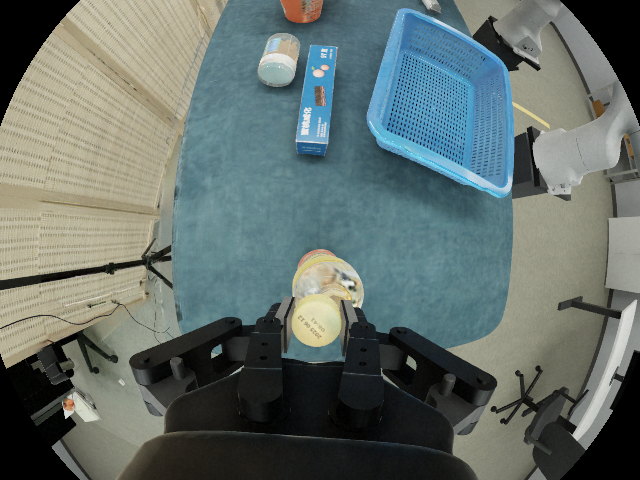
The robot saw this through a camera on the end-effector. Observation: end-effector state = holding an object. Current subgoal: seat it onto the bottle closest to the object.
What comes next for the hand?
Swing the object's rear end 3 degrees to the right, pivoting on its leading end. Move the object 12.8 mm to the right and 3.8 mm away from the viewer. Then slide it straight on.
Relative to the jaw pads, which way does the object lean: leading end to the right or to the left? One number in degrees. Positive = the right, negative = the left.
0
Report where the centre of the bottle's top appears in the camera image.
(334, 309)
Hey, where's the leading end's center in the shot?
(316, 316)
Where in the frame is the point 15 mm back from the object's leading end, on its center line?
(316, 324)
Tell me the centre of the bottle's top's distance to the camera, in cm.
17.2 cm
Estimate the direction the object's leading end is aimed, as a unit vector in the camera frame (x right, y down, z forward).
[0.01, 0.00, 1.00]
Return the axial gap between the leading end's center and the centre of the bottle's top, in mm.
15.9 mm
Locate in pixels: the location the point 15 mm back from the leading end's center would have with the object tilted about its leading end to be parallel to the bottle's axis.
(317, 324)
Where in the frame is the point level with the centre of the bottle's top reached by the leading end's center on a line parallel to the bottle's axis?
(316, 309)
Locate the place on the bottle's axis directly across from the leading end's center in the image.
(337, 316)
